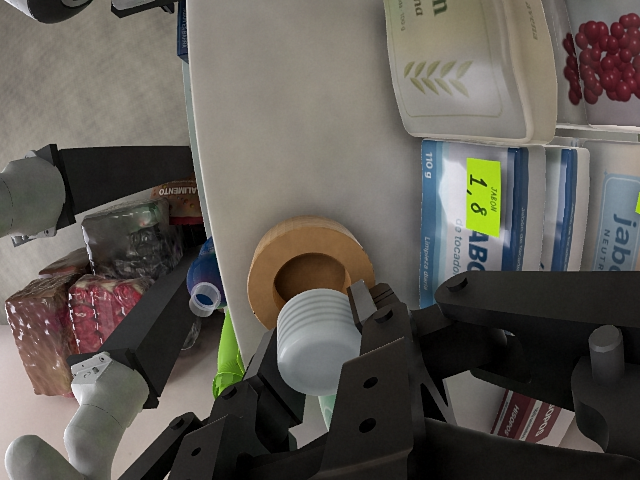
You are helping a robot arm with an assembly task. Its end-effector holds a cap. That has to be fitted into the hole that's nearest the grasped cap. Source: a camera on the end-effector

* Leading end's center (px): (319, 324)
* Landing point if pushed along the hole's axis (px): (315, 306)

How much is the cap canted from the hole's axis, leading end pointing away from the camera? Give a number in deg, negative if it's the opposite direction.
-5

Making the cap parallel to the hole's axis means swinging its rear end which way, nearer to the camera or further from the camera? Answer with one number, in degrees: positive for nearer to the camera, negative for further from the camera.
+5
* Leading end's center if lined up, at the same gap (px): (315, 308)
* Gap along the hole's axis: 14.6 mm
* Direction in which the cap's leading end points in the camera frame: [-0.10, -0.36, 0.93]

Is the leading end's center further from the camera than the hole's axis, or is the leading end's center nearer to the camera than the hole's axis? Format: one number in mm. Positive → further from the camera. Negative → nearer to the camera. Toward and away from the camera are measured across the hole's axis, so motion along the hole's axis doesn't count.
+7.0

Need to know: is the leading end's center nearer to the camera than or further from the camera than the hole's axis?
Further
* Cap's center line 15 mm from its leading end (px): (324, 352)
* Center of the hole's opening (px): (312, 290)
